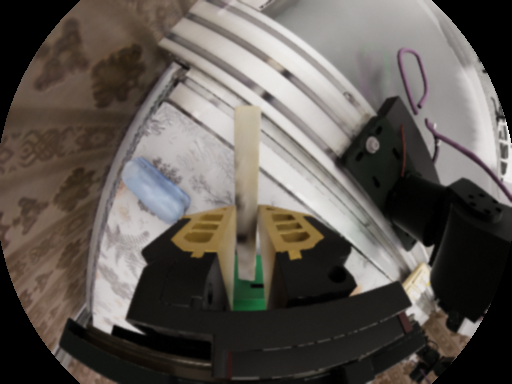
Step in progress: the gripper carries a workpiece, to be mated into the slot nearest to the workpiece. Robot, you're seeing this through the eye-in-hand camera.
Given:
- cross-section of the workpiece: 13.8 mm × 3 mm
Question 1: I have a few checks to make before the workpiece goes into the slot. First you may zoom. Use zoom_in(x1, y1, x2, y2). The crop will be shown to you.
zoom_in(200, 220, 300, 320)
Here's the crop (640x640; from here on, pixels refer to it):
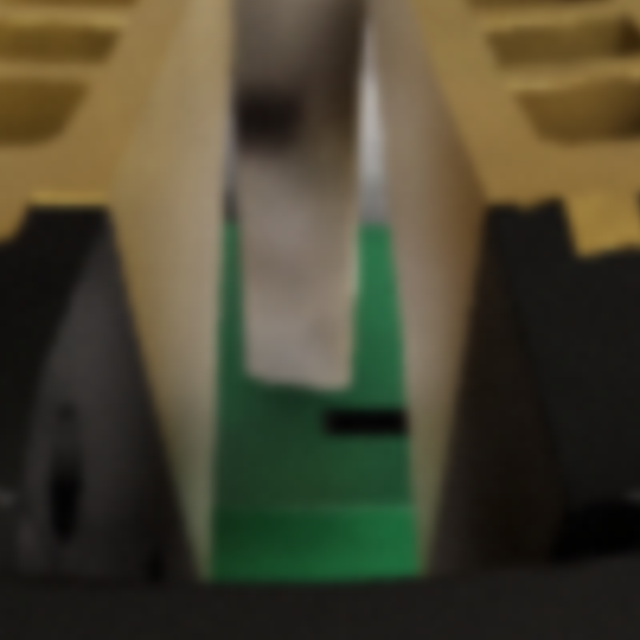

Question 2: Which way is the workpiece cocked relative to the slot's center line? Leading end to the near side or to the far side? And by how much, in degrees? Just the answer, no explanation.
8° to the far side

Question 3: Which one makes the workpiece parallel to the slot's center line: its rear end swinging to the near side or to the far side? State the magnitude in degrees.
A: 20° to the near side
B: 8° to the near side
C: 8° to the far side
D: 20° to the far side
C

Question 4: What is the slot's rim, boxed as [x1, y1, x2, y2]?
[332, 408, 448, 433]

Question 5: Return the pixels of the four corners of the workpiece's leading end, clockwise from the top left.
(250, 363), (351, 375), (348, 392), (246, 379)

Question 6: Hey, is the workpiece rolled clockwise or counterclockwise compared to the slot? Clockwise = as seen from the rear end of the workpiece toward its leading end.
Clockwise

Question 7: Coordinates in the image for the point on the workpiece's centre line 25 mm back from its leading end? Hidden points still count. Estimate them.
(297, 253)

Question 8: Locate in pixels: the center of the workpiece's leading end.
(298, 378)

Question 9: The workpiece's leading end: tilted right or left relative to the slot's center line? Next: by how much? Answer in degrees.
1° right

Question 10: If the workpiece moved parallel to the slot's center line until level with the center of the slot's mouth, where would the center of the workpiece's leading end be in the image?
(298, 415)

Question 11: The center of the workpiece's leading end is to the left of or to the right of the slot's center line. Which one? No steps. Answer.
Left

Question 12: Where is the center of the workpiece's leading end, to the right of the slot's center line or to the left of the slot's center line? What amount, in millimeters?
13 mm left

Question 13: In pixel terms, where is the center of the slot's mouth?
(389, 421)

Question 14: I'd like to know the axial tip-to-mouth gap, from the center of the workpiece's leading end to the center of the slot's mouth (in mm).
7

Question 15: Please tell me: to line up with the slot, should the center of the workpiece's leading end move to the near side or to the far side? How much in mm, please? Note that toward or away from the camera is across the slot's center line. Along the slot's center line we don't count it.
0 mm
